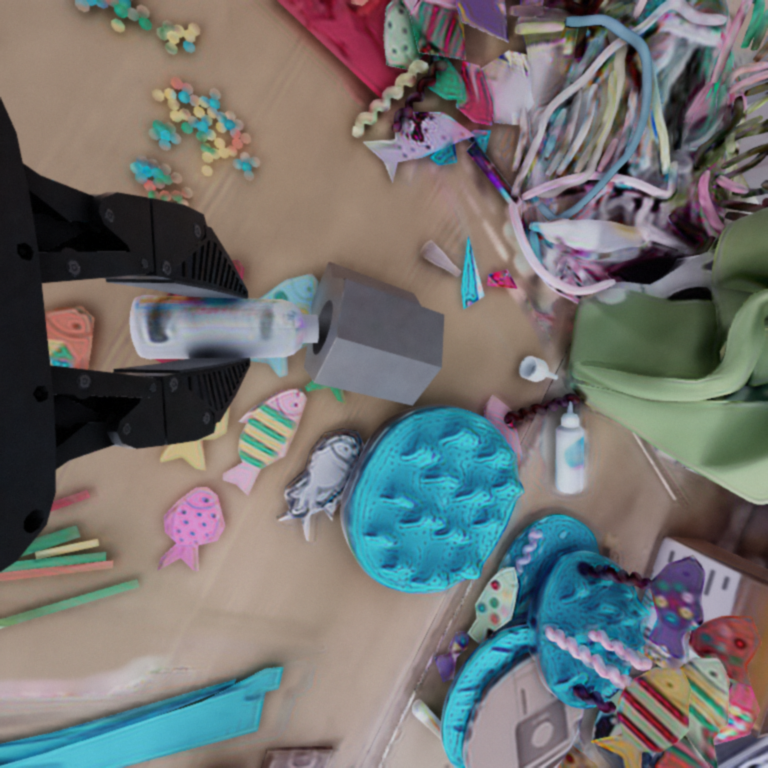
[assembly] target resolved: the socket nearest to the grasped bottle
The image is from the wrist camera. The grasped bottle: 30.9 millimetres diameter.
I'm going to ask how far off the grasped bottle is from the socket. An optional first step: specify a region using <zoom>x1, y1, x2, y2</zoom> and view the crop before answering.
<zoom>120, 120, 430, 430</zoom>
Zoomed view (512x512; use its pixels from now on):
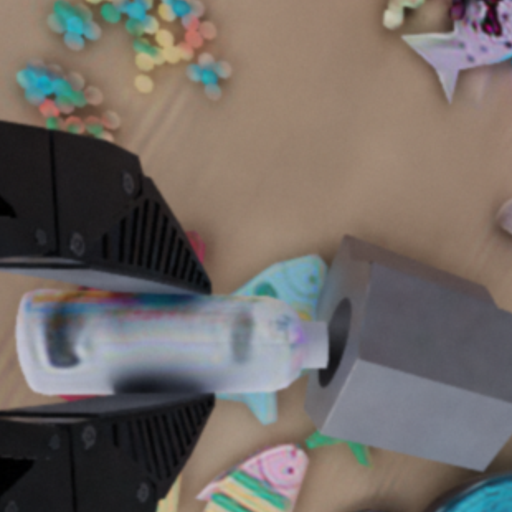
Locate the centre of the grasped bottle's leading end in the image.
(325, 345)
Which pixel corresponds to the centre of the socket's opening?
(334, 342)
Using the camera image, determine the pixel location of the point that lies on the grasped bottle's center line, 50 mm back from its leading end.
(164, 343)
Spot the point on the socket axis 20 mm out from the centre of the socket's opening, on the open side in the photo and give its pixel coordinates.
(276, 325)
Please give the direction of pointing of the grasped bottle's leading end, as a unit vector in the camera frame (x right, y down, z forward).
[0.95, -0.04, 0.30]
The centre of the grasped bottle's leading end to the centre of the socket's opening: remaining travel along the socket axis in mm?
3.4 mm
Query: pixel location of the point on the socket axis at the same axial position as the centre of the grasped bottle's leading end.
(324, 339)
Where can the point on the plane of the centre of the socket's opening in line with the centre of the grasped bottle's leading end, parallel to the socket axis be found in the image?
(334, 347)
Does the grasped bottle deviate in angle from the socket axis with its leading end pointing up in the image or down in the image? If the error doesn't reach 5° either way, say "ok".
Up
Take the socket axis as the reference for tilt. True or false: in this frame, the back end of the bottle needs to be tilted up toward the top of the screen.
True
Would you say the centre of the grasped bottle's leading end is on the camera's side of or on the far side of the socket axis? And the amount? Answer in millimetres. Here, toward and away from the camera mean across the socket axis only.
Hard to tell from this view: somewhere between 7.0 mm to the camera's side and 3.0 mm to the far side. I'd look again from closer, or from another side.
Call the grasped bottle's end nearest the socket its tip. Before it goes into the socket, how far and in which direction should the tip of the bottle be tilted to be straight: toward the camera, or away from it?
5° away from the camera
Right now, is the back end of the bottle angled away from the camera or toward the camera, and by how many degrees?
Away from the camera, 5 degrees
